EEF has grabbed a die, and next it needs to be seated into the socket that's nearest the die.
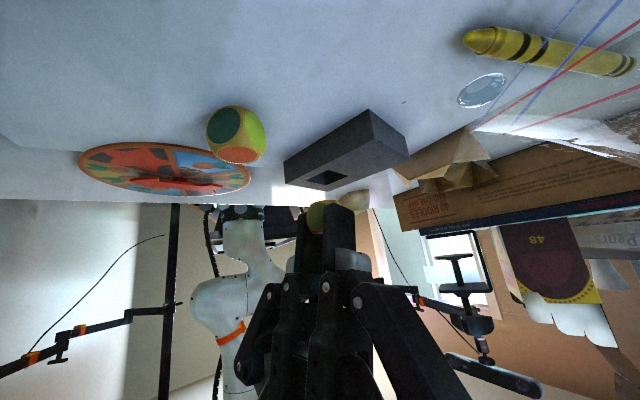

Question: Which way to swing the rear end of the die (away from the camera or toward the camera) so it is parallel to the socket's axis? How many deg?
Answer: away, 1°
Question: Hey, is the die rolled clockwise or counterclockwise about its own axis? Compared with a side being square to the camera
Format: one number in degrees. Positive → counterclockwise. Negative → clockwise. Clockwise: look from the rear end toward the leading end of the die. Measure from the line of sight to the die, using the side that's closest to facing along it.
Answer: +26
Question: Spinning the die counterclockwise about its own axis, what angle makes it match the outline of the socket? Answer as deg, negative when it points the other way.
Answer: +15
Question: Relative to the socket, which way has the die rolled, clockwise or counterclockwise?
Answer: clockwise
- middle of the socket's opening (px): (326,178)
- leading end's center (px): (324,203)
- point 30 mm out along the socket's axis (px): (332,221)
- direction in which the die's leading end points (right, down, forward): [-0.12, -0.96, 0.26]
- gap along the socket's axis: 17.1 mm
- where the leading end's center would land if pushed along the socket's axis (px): (321,179)
